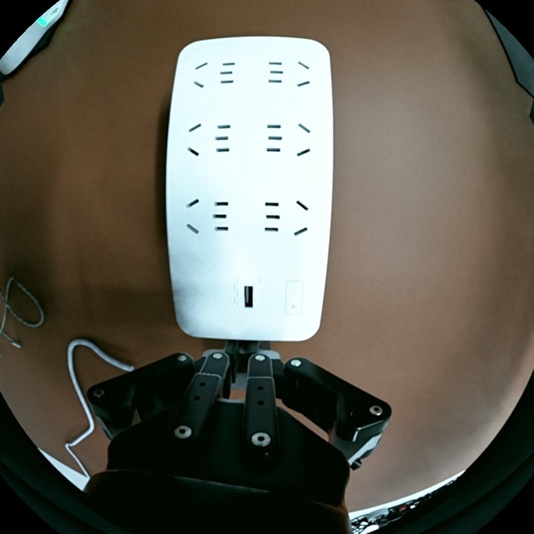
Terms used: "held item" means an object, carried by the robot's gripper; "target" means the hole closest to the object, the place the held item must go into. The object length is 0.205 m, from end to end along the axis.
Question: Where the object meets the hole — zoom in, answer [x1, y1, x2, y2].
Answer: [190, 290, 290, 390]
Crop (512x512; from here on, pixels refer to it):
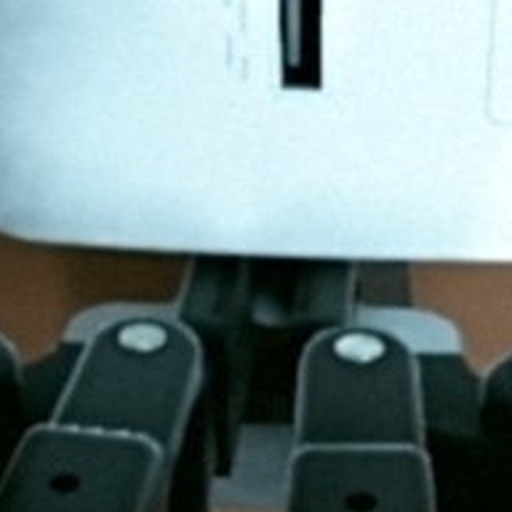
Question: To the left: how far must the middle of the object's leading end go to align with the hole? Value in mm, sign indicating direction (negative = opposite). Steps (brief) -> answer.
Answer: Leading end at (281, 310), hole at (285, 368)
Gap along the axis ≈ 9.9 mm
Pushed straight in, it lands at (284, 367)
Its miss has a component of 1.6 px to the left
Scale that way ≈ 7.12 px/mm
Offset = 1.6 / 7.12 = 0.2 mm
So: -0.2
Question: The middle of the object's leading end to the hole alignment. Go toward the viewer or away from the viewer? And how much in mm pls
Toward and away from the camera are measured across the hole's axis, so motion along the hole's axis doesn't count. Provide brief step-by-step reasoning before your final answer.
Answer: Leading end at (281, 310), hole at (285, 368)
Gap along the axis ≈ 9.9 mm
Pushed straight in, it lands at (284, 367)
Its miss has a component of 0.6 px away from the viewer
Scale that way ≈ 4.05 px/mm
Offset = 0.6 / 4.05 = 0.1 mm
So: toward, 0.1 mm
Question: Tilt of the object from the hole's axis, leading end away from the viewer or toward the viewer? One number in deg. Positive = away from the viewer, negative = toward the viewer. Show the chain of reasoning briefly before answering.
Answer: Leading end at (281, 310)
30 mm back along its center line: (277, 119)
If it were straight, that would be at (274, 111)
The difference has a component of 6.9 px toward the viewer
At about 3.16 px/mm, that's 6.9 / 3.16 = 2.2 mm
Its rear end leans asin(2.2 / 30) = 4° that way, so its leading end points away from the viewer
So: 4
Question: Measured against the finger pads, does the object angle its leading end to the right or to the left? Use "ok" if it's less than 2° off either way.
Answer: ok
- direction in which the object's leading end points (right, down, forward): [-0.03, 0.96, 0.28]
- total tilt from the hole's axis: 4°
